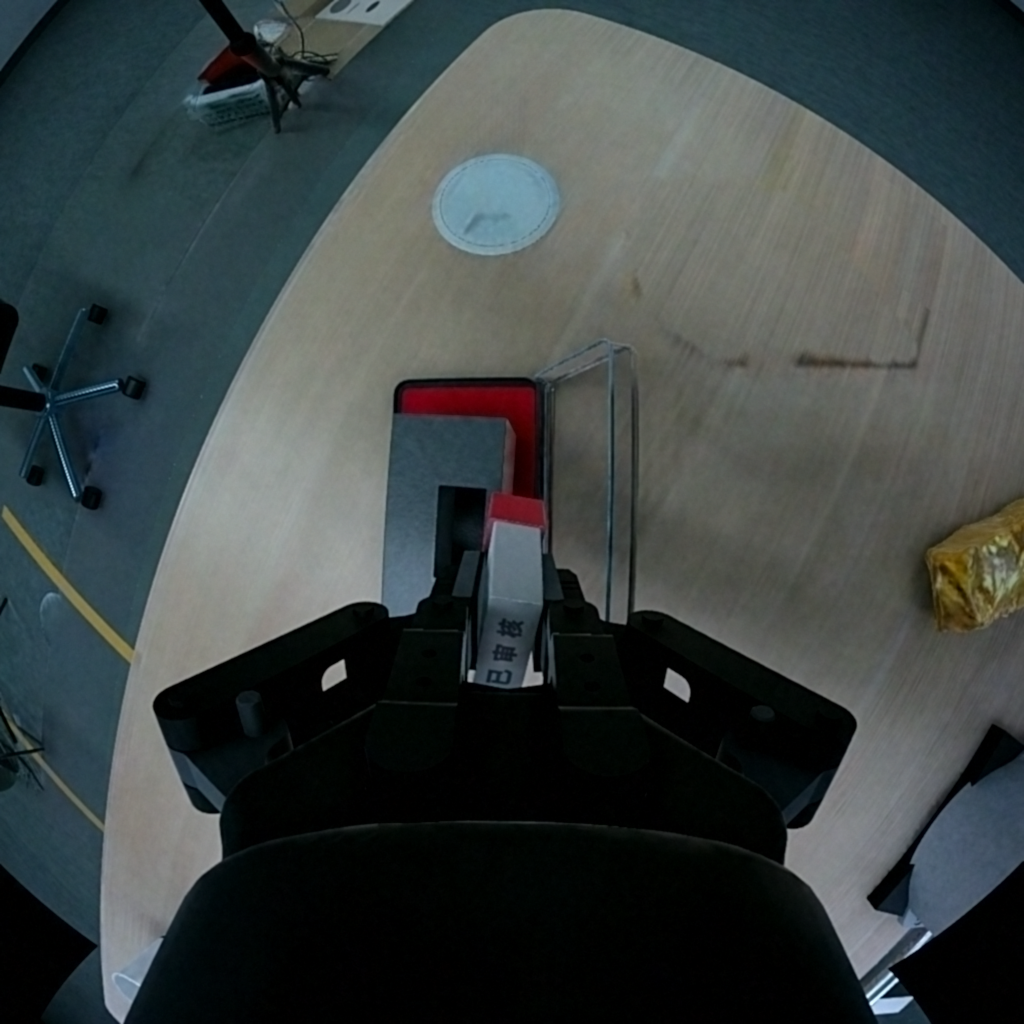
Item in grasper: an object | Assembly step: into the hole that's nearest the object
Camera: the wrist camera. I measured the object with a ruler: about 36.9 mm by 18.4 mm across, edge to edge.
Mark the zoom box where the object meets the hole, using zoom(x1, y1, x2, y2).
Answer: zoom(330, 450, 630, 750)
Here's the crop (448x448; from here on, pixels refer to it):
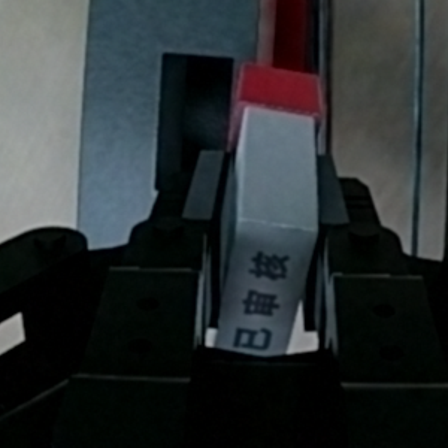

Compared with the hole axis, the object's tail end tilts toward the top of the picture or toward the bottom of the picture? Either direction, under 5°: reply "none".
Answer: down

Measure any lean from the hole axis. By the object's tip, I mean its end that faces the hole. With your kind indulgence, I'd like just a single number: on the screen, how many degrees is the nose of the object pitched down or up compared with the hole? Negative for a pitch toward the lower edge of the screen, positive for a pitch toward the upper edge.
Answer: +22°

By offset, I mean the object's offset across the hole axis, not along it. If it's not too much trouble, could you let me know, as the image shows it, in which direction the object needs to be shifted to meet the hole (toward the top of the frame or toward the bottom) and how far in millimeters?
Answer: Toward the top of the frame, 1.7 mm

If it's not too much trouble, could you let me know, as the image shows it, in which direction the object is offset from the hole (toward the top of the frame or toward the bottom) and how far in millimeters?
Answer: Toward the bottom of the frame, 1.7 mm

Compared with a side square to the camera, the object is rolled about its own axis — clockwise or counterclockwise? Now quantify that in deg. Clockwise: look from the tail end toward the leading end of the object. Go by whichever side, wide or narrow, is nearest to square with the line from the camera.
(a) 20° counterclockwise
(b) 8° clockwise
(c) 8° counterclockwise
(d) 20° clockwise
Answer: b

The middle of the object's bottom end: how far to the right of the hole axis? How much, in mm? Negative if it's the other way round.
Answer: +21.4

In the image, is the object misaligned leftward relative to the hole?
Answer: No

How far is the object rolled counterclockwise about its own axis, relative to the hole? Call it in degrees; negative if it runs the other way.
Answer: -7

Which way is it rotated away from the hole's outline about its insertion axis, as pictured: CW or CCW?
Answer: CW
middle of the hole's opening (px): (193, 125)
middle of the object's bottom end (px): (267, 136)
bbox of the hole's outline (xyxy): [153, 52, 234, 197]
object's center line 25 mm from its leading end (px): (265, 189)
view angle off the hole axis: 11°
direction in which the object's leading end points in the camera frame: [0.01, -0.40, 0.91]
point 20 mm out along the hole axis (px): (178, 130)
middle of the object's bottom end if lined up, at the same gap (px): (182, 129)
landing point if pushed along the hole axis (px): (272, 131)
